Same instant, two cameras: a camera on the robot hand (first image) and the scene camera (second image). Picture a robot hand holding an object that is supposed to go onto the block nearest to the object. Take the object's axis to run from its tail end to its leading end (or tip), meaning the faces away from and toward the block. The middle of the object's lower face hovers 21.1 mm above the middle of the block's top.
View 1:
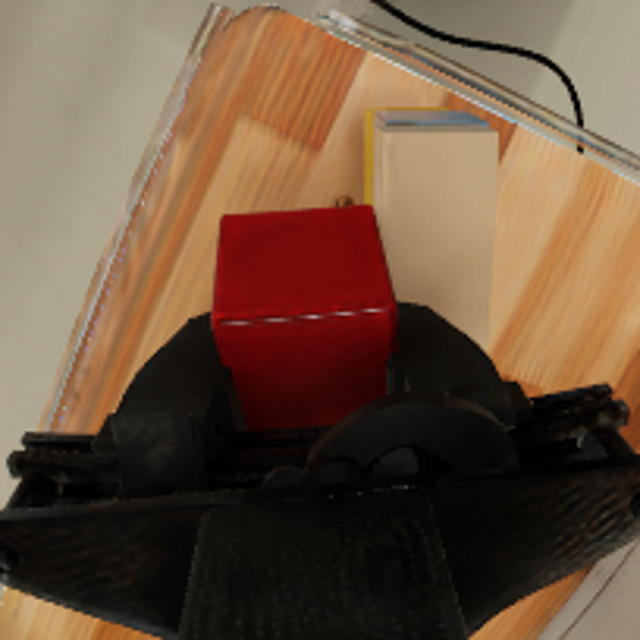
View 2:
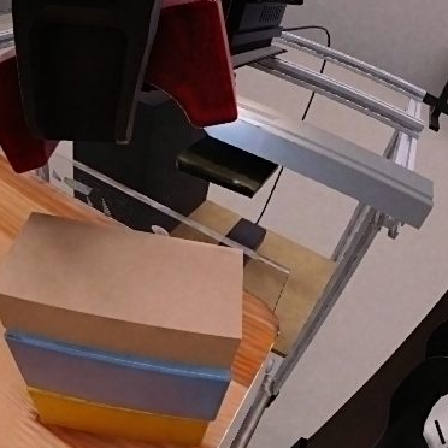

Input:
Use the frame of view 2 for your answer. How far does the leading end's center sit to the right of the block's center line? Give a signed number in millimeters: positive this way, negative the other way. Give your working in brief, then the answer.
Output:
Leading end at [126, 123], block at [120, 268]
Gap along the axis ≈ 21.1 mm
Pushed straight on, it lands at [121, 186]
Its miss has a component of 1.0 px to the left
Scale that way ≈ 3.65 px/mm
Offset = 1.0 / 3.65 = 0.3 mm
Answer: -0.3
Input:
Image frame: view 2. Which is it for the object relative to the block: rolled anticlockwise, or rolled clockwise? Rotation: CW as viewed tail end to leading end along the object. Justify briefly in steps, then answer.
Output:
Across its leading end, its midline runs from [33, 149] to [237, 99]
Matched to the block, that would run from [36, 145] to [237, 103]
So it's rolled about 5° anticlockwise
Answer: Anticlockwise
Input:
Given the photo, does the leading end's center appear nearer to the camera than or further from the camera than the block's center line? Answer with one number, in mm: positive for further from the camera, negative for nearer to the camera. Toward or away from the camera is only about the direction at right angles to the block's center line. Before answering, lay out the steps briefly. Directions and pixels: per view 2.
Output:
View 2: leading end at [126, 123], block at [120, 268]
View 1: leading end at [309, 317], block at [438, 252]
Let g be the gap along the axis, d the offset away from view 2's camera, and s the offset to the right in view 2
s ≈ -0.3 mm
In view 2 it looks 38.8 mm out along the axis: 0.68 g + 0.73 d = 38.8
In view 1 it looks -31.3 mm across the axis (right is positive): -0.94 d + 0.35 s = -31.3
Solving: g = 21.4 mm, d = 33.2 mm
Answer: 33.2
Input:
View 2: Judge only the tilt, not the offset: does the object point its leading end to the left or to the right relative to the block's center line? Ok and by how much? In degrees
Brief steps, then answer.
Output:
Leading end at [126, 123]
10 mm back along its center line: [116, 89]
If it were straight, that would be at [130, 89]
The difference has a component of 14.3 px to the left
At about 3.78 px/mm, that's 14.3 / 3.78 = 3.8 mm
Its tail end leans asin(3.8 / 10) = 22° that way, so its leading end points to the right
Answer: Right, 22°
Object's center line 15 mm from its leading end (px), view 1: [312, 369]
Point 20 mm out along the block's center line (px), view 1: [455, 278]
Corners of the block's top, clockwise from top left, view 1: [382, 131], [500, 131], [487, 358], [377, 364]
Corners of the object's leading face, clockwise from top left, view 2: [50, 127], [234, 81], [241, 123], [13, 178]
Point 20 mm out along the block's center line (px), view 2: [122, 201]
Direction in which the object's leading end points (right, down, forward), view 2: [0.10, 0.72, 0.69]
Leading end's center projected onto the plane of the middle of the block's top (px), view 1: [307, 285]
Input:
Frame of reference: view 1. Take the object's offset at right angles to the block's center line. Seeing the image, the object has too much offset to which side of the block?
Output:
The left
